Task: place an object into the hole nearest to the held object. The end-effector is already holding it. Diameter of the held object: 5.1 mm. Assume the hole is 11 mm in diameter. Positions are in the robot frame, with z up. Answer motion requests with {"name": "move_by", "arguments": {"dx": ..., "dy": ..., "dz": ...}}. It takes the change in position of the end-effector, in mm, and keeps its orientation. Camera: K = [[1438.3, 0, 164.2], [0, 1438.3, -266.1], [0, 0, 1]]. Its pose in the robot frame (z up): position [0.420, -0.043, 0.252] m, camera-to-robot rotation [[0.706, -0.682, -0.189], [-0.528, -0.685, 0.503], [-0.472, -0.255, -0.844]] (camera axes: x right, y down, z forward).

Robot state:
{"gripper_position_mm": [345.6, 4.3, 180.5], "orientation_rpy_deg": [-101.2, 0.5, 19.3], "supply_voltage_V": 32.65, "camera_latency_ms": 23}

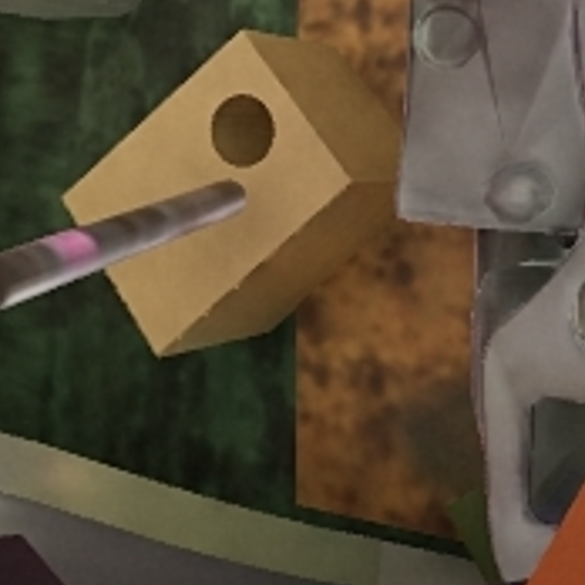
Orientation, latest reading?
[-101.2, 0.5, 19.3]
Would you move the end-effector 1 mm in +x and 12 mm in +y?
{"name": "move_by", "arguments": {"dx": 1.0, "dy": 12.0, "dz": 0.0}}
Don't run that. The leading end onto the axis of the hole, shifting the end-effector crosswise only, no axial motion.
{"name": "move_by", "arguments": {"dx": 2.3, "dy": 10.3, "dz": 0.0}}
